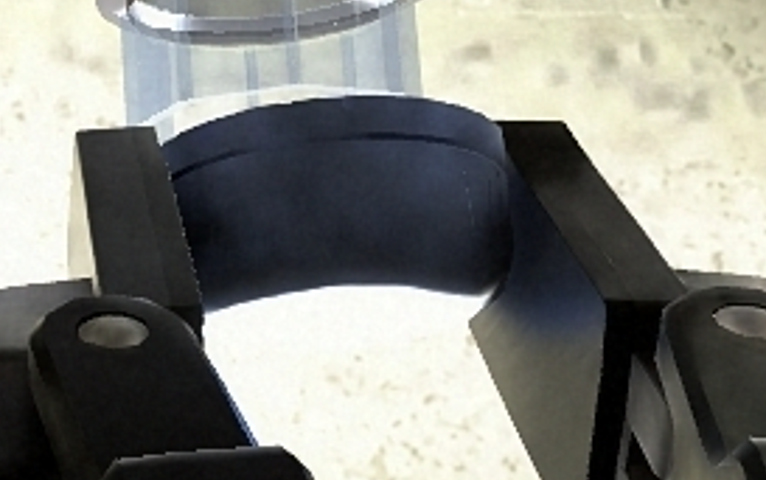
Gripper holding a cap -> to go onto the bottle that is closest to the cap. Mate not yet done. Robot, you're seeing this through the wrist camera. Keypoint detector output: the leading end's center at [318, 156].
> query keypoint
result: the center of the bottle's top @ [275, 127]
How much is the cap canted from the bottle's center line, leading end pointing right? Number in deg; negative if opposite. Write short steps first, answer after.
Leading end at [318, 156]
10 mm back along its center line: [329, 263]
If it were straight, that would be at [326, 265]
The difference has a component of 3.0 px right
At about 11.49 px/mm, that's 3.0 / 11.49 = 0.3 mm
Its rear end leans asin(0.3 / 10) = 2° that way, so its leading end points left
Answer: -2
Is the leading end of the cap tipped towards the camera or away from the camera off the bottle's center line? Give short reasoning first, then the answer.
Leading end at [318, 156]
10 mm back along its center line: [329, 263]
If it were straight, that would be at [326, 265]
The difference has a component of 1.5 px towards the camera
At about 2.08 px/mm, that's 1.5 / 2.08 = 0.7 mm
Its rear end leans asin(0.7 / 10) = 4° that way, so its leading end points away from the camera
Answer: away
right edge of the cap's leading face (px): [503, 139]
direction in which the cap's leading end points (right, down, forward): [-0.03, -0.95, 0.30]
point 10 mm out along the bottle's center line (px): [282, 234]
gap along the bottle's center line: 3.1 mm
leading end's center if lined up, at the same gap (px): [278, 160]
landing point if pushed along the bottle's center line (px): [315, 123]
